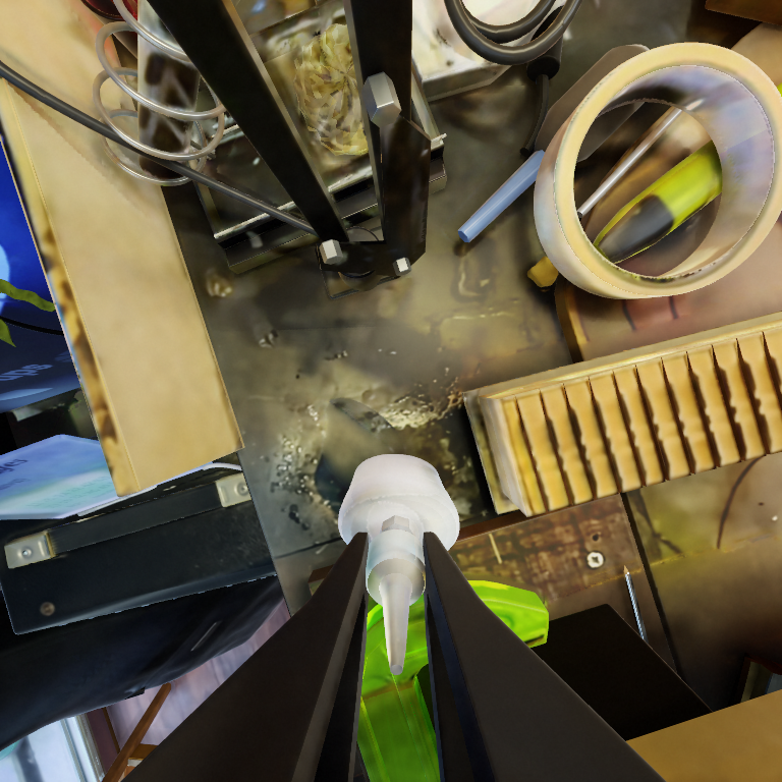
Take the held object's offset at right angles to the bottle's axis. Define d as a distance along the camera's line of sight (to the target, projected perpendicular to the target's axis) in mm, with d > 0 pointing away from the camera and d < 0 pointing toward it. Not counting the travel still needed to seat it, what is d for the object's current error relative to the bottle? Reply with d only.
-2.7
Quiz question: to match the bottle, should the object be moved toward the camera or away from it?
Away from it
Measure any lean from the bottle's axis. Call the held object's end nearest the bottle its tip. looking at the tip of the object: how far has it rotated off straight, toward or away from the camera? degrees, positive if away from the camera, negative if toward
-10°
